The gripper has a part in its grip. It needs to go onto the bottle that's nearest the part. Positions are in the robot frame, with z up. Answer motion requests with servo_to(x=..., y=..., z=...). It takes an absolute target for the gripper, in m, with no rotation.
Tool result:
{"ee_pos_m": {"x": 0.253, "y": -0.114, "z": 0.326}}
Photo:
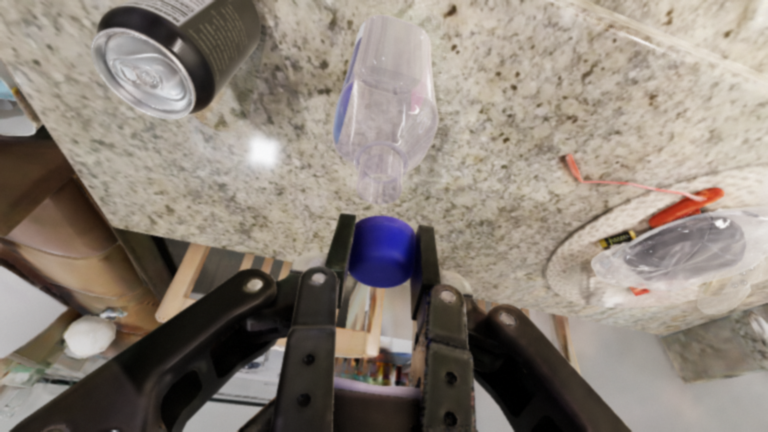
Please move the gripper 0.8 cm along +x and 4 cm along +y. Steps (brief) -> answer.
Now at {"x": 0.253, "y": -0.114, "z": 0.326}
Move by {"x": 0.008, "y": 0.040, "z": 0.000}
x: 0.253 + 0.008 = 0.261
y: -0.114 + 0.040 = -0.074
z: 0.326 + 0.000 = 0.326
Answer: servo_to(x=0.261, y=-0.074, z=0.326)
